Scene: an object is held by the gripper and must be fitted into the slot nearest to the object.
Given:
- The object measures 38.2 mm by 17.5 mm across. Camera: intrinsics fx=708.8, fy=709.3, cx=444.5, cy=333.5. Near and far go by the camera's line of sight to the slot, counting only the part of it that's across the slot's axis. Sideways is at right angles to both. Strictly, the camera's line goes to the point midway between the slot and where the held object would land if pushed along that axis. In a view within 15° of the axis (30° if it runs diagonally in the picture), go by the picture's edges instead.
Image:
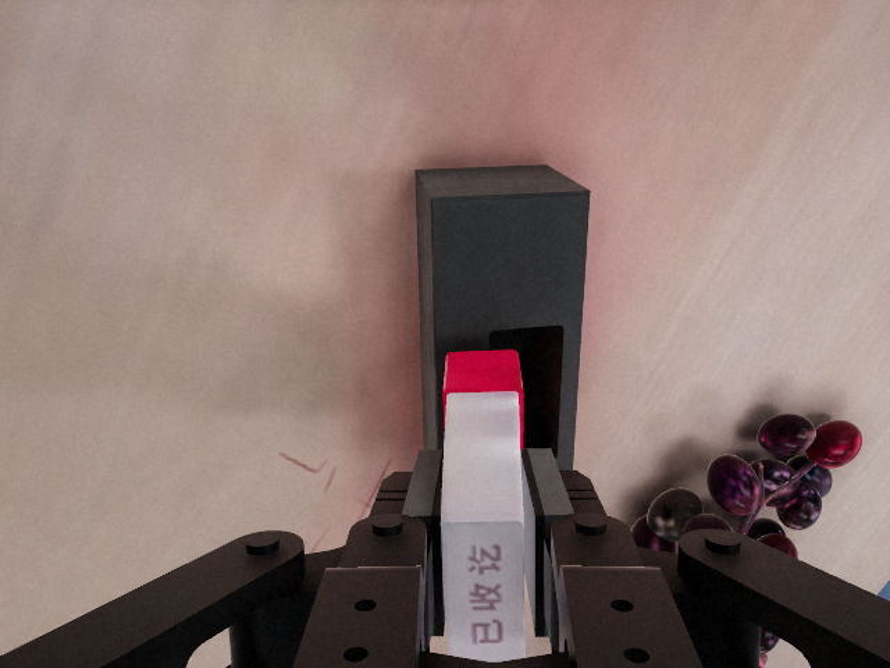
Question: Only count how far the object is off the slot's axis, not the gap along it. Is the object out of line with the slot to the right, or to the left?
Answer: left
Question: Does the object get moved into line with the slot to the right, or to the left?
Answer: right
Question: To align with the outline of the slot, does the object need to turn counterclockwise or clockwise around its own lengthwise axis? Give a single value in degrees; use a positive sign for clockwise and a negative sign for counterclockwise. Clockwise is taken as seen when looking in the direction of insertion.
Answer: 1
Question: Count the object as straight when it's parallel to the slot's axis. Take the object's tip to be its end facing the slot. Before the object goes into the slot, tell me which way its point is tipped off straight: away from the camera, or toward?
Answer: Away
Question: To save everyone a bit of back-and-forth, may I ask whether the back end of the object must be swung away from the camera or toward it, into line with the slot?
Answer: Away
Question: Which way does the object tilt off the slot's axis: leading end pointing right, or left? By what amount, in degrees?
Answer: 9 degrees right
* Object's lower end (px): (483, 419)
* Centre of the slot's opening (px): (524, 397)
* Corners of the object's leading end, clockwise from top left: (445, 350), (518, 349), (518, 483), (451, 484)
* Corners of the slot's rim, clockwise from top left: (488, 329), (564, 325), (557, 459), (487, 465)
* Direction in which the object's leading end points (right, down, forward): [0.04, -0.37, 0.93]
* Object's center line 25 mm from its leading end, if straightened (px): (503, 474)
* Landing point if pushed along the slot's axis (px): (477, 403)
